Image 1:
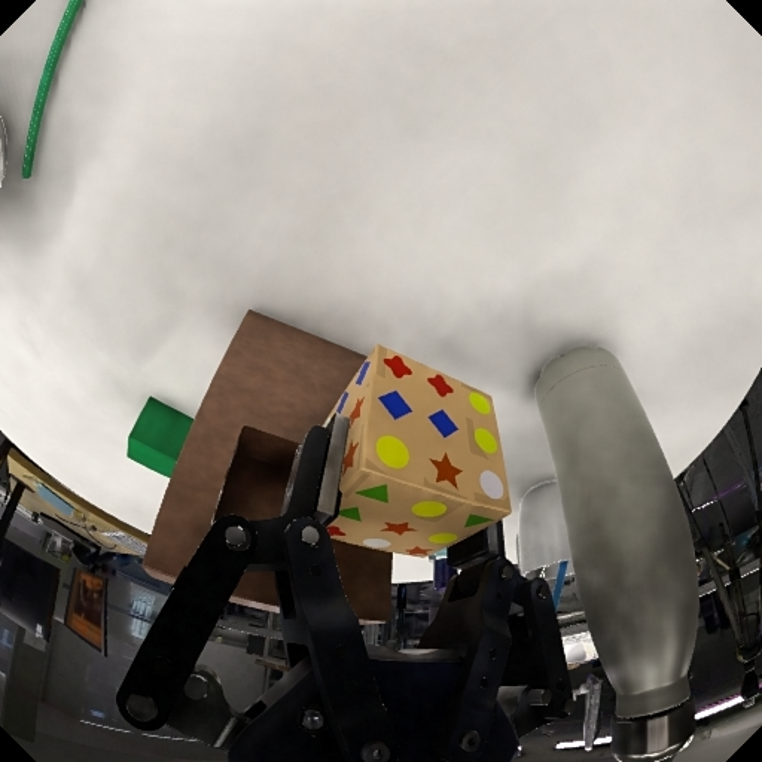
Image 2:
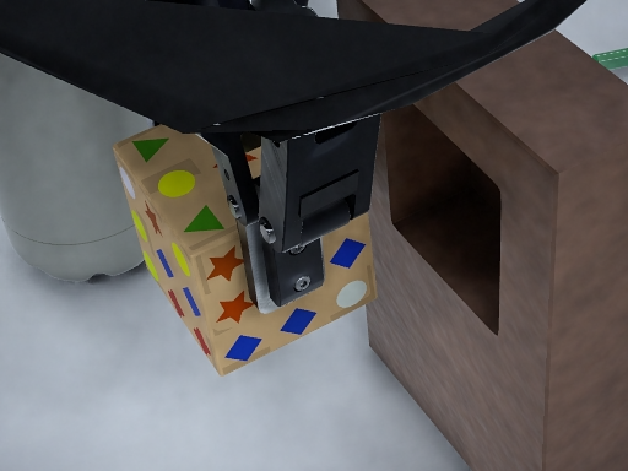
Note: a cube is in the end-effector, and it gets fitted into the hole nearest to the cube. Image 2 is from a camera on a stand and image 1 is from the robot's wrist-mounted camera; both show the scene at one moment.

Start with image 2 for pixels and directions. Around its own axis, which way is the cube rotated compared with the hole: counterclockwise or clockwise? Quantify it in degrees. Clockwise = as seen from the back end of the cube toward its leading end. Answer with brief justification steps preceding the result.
Across its leading end, its midline runs from x=286, y=138 to x=373, y=238
Matched to the hole, that would run from x=286, y=139 to x=373, y=236
So it's rolled about 2° clockwise
Final answer: Clockwise, 2 deg
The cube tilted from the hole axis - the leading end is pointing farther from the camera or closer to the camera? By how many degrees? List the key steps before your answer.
If it were straight, the cube would be seen about 71° from end-on
It's seen about 73° from end-on
Its back end leans 73 - 71 = 2° farther from the camera, so its leading end points closer to the camera
Final answer: Closer, 2 deg
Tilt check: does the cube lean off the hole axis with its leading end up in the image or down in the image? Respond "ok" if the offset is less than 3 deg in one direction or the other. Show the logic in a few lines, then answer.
Leading end at x=328, y=186
50 mm back along its center line: x=179, y=256
If it were straight, that would be at x=178, y=252
The difference has a component of 4.2 px down in the image
At about 3.46 px/mm, that's 4.2 / 3.46 = 1.2 mm
Its back end leans asin(1.2 / 50) = 1° that way, so its leading end points up in the image
Final answer: ok
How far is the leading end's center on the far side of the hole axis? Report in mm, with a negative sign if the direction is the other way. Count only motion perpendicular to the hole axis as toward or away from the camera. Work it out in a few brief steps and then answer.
Image 2: leading end at x=328, y=186, hole at x=440, y=207
Image 1: leading end at x=370, y=491, hole at x=288, y=497
Let g be the gap along the axis, d the offset away from image 2's camera, and s the offset downward in image 2
s ≈ -19.1 mm
In image 2 it looks 27.8 mm out along the axis: 0.92 g + 0.39 d + 0.01 s = 27.8
In image 1 it looks 22.8 mm out along the axis: 0.42 g + 0.84 d + 0.34 s = 22.8
Solving: g = 19.8 mm, d = 24.9 mm
Final answer: +24.9
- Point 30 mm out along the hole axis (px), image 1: x=307, y=471
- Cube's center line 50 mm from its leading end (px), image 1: x=436, y=431
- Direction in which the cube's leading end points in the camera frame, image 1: [-0.46, 0.62, 0.63]
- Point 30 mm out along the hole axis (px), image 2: x=350, y=248
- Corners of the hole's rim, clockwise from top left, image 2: x=380, y=73, x=501, y=186, x=500, y=340, x=391, y=224
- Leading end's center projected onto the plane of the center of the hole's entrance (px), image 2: x=384, y=161
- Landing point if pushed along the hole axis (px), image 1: x=352, y=506
